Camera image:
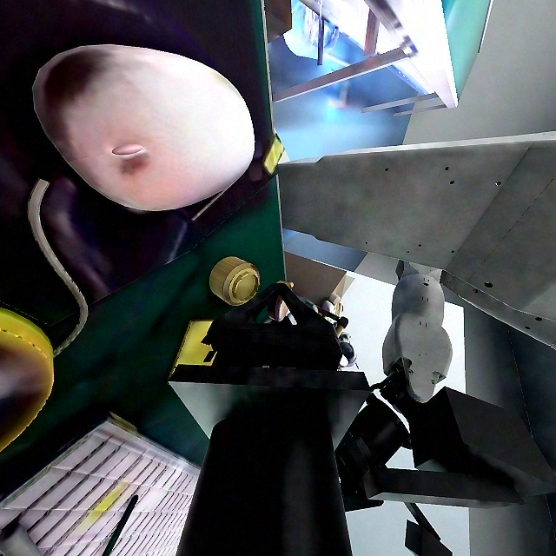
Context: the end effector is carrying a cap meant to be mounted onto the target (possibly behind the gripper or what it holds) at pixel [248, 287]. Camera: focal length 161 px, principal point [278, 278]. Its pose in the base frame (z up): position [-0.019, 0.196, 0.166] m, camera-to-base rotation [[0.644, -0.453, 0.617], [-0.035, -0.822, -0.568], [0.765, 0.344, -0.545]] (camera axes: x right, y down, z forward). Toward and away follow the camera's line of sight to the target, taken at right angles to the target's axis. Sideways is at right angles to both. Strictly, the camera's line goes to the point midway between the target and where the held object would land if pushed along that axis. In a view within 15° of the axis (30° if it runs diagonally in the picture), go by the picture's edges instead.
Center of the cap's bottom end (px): [277, 299]
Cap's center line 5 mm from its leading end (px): [281, 300]
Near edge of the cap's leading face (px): [269, 294]
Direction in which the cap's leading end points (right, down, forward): [-0.89, -0.18, 0.42]
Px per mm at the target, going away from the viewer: 0.6
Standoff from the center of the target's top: 31 mm
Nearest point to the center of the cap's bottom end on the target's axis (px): [269, 299]
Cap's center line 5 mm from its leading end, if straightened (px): [280, 301]
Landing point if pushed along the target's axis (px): [256, 288]
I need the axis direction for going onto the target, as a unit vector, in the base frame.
[0.00, 0.00, -1.00]
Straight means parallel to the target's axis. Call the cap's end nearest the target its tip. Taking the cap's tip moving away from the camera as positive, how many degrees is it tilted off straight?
-6°
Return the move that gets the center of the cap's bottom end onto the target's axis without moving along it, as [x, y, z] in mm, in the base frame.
[-11.5, 8.0, 0.0]
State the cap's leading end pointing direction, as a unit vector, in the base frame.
[-0.23, -0.05, -0.97]
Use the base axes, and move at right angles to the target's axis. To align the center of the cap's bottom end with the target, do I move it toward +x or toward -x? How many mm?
-x, 12 mm
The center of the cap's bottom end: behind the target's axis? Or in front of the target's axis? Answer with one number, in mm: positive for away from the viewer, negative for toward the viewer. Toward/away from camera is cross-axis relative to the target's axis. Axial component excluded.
13
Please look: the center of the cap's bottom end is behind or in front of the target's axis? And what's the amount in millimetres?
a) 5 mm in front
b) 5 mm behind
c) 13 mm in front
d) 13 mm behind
d
